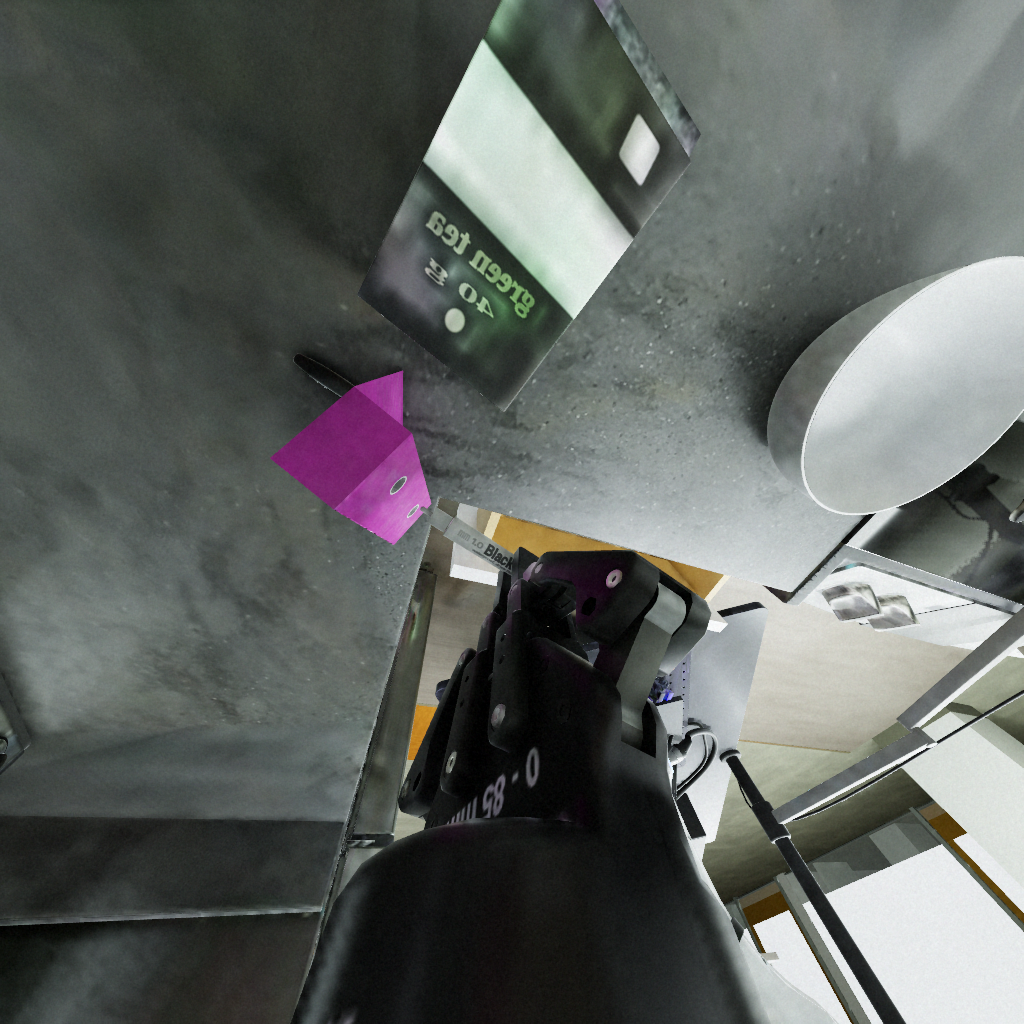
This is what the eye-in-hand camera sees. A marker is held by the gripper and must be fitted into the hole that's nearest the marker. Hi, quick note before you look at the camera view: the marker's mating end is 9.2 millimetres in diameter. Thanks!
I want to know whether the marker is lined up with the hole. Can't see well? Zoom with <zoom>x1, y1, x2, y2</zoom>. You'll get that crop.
<zoom>350, 400, 500, 550</zoom>
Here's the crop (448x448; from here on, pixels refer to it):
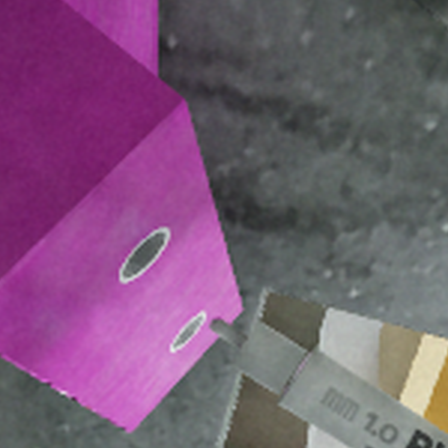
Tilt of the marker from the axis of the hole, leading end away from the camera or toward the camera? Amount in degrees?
toward, 9 degrees
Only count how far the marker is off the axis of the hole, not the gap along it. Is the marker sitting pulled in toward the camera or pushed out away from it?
Pulled in toward the camera, 7.7 mm.
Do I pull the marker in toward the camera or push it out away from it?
Push it out away from the camera, 7.7 mm.
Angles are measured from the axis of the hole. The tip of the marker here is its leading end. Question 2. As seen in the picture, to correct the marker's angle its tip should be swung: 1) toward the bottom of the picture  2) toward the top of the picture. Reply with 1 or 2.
2
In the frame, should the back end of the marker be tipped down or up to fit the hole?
down
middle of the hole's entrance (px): (144, 255)
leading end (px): (210, 320)
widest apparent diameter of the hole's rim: 61 px
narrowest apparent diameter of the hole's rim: 19 px
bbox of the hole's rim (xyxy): [122, 231, 166, 278]
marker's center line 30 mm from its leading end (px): (354, 411)
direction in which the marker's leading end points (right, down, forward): [-0.82, -0.55, -0.19]
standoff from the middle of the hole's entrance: 18.8 mm
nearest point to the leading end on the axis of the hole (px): (224, 319)
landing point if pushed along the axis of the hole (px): (126, 253)
